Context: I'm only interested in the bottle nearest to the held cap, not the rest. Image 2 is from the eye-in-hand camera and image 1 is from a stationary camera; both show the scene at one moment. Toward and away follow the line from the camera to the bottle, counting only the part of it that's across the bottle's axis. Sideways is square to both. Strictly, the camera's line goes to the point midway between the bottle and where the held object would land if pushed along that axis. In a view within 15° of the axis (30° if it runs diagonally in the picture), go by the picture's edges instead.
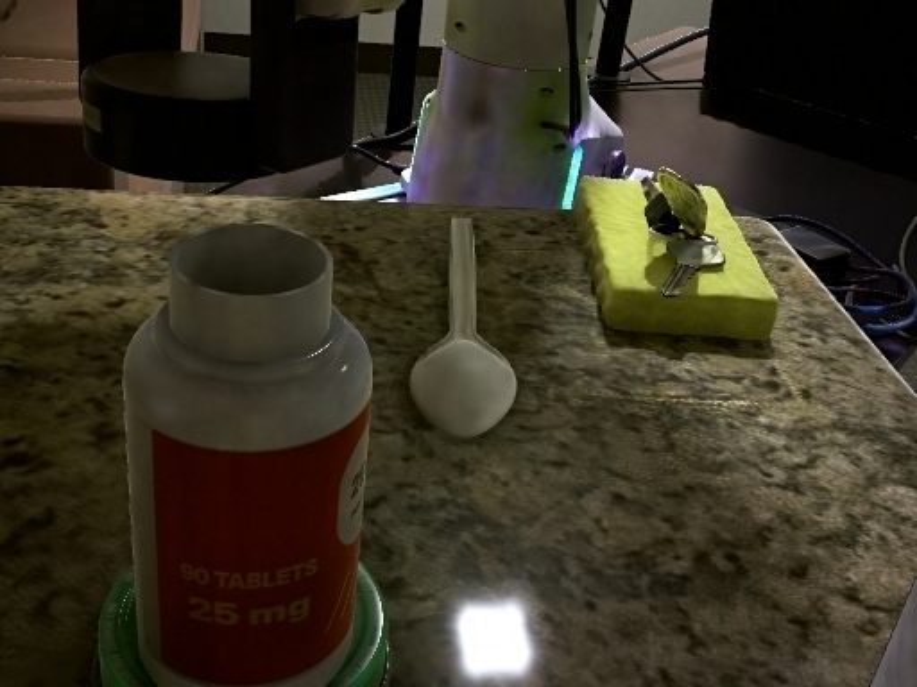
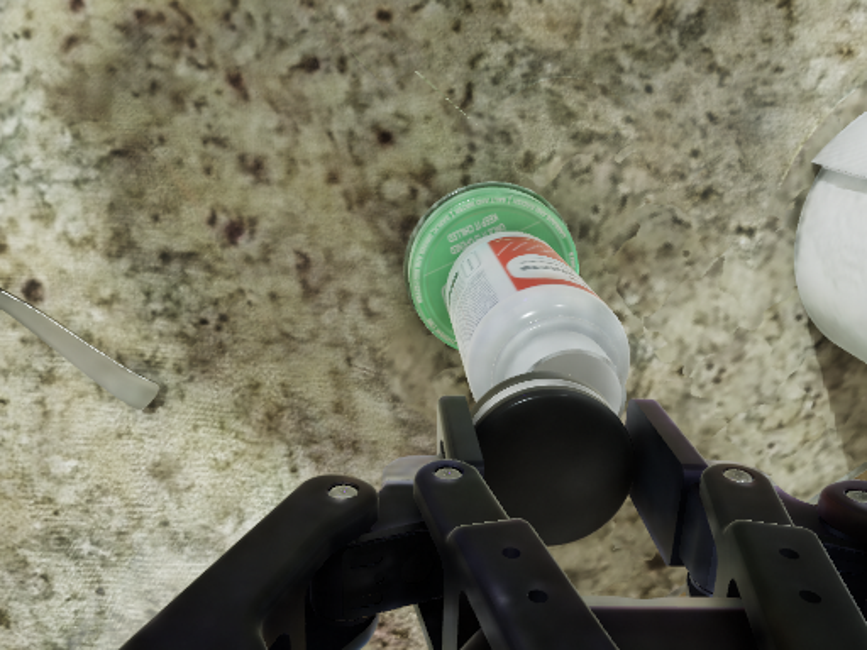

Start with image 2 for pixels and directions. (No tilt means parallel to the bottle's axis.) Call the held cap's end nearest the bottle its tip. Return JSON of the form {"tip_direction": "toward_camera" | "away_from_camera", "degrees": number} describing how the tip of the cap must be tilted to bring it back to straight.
{"tip_direction": "toward_camera", "degrees": 5}
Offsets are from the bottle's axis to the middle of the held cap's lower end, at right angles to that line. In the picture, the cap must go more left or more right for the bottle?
More right
